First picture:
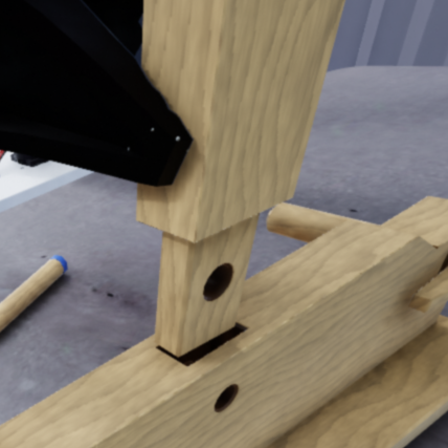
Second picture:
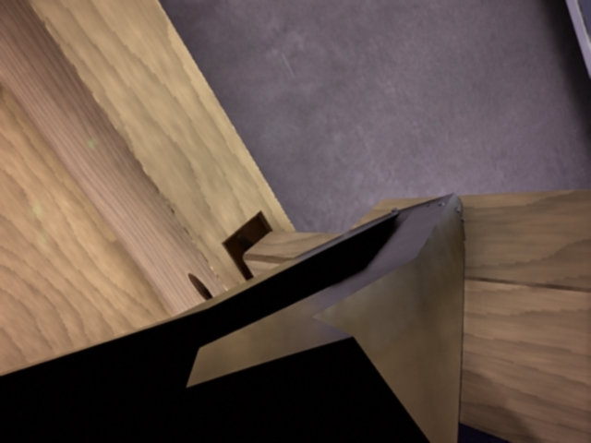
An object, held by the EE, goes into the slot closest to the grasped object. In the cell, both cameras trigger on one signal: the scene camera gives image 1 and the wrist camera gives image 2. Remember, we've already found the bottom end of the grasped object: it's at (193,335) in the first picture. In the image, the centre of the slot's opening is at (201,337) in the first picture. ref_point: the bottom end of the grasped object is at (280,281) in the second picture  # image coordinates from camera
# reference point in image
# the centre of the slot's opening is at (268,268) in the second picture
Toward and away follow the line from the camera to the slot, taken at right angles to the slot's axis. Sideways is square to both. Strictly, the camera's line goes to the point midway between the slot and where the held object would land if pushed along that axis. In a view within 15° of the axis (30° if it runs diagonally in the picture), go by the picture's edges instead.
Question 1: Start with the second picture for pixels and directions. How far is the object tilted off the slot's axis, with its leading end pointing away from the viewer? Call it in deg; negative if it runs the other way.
1.3

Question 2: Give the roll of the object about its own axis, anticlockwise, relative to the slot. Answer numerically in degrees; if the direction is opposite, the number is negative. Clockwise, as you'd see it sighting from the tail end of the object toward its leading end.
-1.3

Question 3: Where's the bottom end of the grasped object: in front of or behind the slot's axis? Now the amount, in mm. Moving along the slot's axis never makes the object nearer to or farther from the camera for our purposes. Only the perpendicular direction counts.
behind, 2.3 mm

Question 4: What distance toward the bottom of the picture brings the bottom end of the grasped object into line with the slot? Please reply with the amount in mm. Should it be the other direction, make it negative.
-2.2

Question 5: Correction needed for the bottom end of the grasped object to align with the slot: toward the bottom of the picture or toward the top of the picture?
up

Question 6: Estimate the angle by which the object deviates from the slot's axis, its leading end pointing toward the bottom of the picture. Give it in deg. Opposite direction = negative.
2.3

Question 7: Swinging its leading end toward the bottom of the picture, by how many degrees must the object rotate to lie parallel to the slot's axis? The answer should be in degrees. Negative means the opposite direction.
-2.3
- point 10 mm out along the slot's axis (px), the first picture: (205,308)
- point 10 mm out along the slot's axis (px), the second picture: (292,274)
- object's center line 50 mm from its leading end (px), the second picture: (450,309)
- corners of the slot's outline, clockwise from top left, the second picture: (223,243), (260,212), (309,291), (276,323)
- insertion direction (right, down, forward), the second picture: [-0.55, -0.04, 0.83]
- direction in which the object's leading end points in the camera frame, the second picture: [-0.54, 0.00, 0.84]
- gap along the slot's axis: 2.3 mm
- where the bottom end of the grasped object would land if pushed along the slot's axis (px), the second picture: (274,280)
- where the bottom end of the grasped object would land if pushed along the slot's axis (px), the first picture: (193,342)
